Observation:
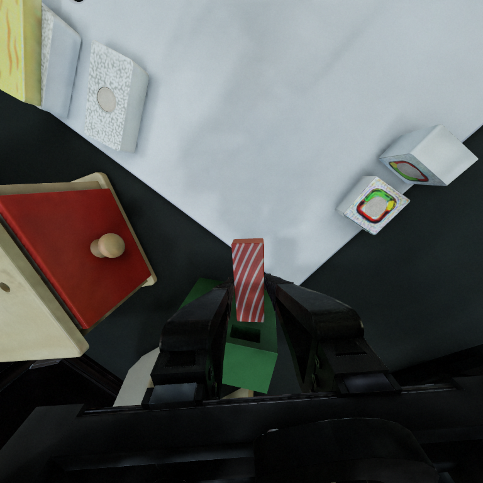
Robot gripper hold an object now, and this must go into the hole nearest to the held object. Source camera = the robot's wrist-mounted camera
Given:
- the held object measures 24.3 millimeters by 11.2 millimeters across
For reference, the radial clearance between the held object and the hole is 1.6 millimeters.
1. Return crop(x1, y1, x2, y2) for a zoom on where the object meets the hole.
crop(160, 220, 320, 380)
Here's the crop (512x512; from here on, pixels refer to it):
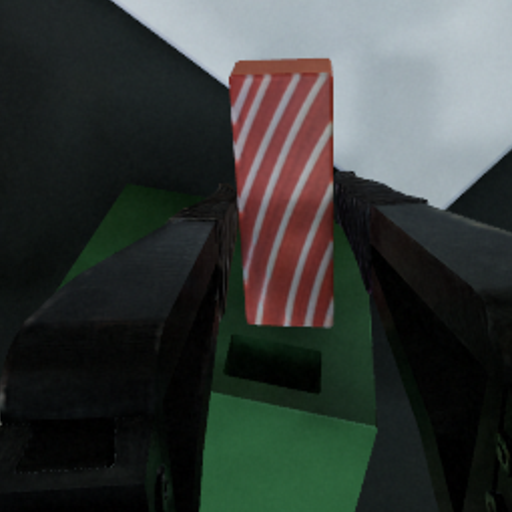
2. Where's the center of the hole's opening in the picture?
[273, 362]
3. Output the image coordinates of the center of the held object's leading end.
[290, 312]
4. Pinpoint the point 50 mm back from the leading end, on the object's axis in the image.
[284, 157]
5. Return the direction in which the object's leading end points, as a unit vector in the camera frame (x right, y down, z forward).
[0.05, 0.94, 0.34]
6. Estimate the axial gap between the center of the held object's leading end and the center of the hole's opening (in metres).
0.0155 m
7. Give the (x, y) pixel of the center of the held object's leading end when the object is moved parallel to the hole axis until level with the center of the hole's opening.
[283, 352]
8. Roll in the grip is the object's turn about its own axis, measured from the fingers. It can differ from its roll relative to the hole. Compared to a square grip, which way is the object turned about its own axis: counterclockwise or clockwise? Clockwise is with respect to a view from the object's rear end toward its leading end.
clockwise
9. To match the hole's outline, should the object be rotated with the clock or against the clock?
with
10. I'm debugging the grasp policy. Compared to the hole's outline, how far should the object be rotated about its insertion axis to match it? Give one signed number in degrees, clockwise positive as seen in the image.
2°
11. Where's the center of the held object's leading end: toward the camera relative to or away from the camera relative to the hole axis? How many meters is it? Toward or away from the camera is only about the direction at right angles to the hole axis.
away, 0.0042 m
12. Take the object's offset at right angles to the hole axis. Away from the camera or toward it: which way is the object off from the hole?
away
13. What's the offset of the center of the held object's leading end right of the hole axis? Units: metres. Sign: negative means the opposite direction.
0.0023
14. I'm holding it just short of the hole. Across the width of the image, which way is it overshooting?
To the right.
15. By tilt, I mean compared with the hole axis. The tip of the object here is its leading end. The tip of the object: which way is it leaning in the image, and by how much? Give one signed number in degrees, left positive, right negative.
-10°
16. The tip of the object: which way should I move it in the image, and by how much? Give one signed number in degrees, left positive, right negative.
10°
